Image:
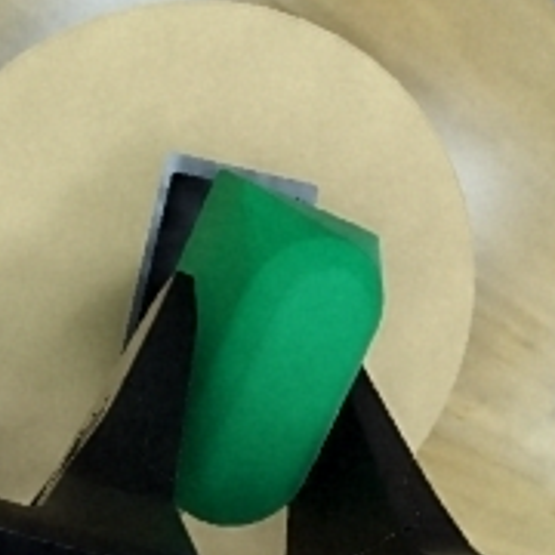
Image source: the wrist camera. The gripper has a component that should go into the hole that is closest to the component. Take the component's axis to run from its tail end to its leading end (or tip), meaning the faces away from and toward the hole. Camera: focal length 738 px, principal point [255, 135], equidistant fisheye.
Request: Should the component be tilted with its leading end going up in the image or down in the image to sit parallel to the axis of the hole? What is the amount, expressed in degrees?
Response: Down, 2°
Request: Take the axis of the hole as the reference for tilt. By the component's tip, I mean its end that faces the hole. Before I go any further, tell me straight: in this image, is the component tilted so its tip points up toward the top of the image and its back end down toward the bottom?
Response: Yes
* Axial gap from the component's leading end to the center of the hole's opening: 8.3 mm
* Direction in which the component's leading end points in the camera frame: [-0.29, -0.09, 0.95]
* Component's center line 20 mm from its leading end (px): [252, 359]
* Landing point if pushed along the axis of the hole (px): [215, 315]
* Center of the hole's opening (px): [209, 324]
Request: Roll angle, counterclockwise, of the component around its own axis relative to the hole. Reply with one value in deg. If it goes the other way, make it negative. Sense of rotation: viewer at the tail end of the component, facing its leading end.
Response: -10
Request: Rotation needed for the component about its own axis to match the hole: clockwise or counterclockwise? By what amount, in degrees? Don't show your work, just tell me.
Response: Counterclockwise, 10°
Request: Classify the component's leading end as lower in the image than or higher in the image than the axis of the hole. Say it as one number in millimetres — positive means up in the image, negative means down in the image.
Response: 1.9
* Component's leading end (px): [226, 326]
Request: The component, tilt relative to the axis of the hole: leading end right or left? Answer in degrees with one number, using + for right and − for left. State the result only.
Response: 2
